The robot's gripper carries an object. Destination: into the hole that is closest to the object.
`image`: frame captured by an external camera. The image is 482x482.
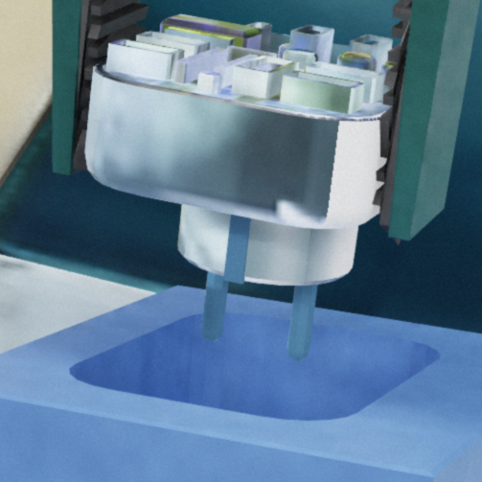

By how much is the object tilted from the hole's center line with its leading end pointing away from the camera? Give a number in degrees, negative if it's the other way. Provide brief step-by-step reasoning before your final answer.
If it were straight, the object would be seen about 77° from end-on
It's seen about 72° from end-on
Its tail end leans 77 - 72 = 5° nearer to the camera, so its leading end points further from the camera
Answer: 5

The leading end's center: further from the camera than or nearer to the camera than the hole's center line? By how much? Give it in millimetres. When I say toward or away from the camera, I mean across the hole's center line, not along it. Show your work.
Leading end at [253, 349], hole at [263, 361]
Gap along the axis ≈ 0.9 mm
Pushed straight in, it lands at [253, 353]
Its miss has a component of 6.9 px further from the camera
Scale that way ≈ 1.12 px/mm
Offset = 6.9 / 1.12 = 6.2 mm
Answer: further, 6.2 mm

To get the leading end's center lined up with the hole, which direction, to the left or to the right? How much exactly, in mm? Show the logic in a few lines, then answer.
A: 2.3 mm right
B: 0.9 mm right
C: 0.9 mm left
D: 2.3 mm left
Leading end at [253, 349], hole at [263, 361]
Gap along the axis ≈ 0.9 mm
Pushed straight in, it lands at [253, 353]
Its miss has a component of 11.3 px to the left
Scale that way ≈ 4.89 px/mm
Offset = 11.3 / 4.89 = 2.3 mm
Answer: A

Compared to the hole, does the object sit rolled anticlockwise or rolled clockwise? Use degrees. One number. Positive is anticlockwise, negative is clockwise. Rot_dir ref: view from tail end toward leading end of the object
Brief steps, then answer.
Across its leading end, its midline runs from [202, 338] to [305, 360]
Matched to the hole, that would run from [203, 337] to [304, 361]
So it's rolled about 2° anticlockwise
Answer: 2

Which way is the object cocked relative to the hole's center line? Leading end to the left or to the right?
left

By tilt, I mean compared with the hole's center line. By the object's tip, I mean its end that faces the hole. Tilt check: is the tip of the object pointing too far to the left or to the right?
left

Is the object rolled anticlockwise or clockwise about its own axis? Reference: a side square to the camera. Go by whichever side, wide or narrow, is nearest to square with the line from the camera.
clockwise

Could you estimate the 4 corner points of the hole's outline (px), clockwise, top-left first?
[43, 377], [209, 307], [456, 347], [332, 429]

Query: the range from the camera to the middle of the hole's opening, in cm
43.2 cm

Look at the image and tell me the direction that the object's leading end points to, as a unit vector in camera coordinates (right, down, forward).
[-0.12, 0.97, 0.21]

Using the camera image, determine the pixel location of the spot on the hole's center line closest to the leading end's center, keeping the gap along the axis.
[264, 357]
